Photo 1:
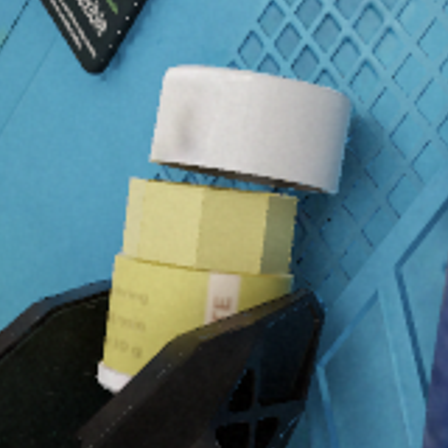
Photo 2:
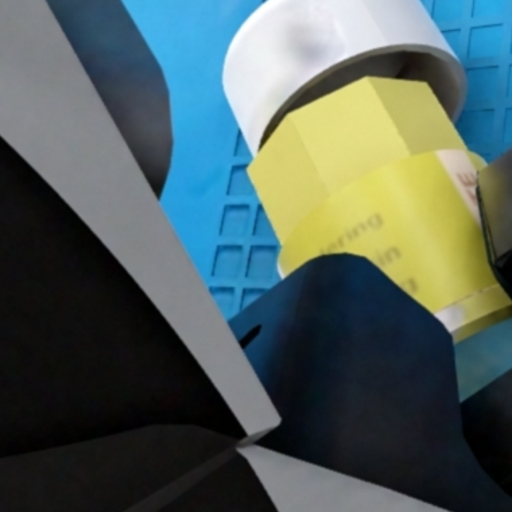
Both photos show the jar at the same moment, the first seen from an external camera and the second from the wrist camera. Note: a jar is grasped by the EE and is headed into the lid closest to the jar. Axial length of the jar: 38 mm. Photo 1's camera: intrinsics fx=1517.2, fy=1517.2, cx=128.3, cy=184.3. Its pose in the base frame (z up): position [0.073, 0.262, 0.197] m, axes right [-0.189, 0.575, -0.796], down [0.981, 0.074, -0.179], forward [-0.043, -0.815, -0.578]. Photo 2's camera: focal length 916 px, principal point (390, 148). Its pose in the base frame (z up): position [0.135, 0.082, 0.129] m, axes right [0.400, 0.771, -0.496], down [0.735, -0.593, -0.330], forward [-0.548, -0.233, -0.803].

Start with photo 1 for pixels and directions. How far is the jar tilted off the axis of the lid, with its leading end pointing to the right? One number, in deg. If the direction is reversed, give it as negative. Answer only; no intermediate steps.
-3

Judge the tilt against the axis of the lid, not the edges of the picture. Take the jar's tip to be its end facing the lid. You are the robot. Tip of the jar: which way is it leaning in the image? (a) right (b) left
b

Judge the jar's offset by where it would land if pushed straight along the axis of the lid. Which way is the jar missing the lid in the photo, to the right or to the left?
It's missing it to the left.

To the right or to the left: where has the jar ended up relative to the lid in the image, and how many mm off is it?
To the left, 5.0 mm

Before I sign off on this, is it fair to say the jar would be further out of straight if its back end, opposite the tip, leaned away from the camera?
Yes
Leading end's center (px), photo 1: (213, 187)
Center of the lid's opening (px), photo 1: (243, 177)
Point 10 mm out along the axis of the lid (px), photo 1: (233, 231)
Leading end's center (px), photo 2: (343, 144)
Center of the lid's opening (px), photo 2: (365, 127)
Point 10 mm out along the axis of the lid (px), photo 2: (393, 177)
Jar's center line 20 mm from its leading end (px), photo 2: (404, 256)
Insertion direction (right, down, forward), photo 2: [-0.41, -0.74, 0.53]
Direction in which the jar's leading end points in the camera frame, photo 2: [-0.44, -0.77, 0.46]
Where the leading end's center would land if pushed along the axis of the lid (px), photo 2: (336, 130)
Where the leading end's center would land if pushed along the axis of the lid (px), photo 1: (215, 172)
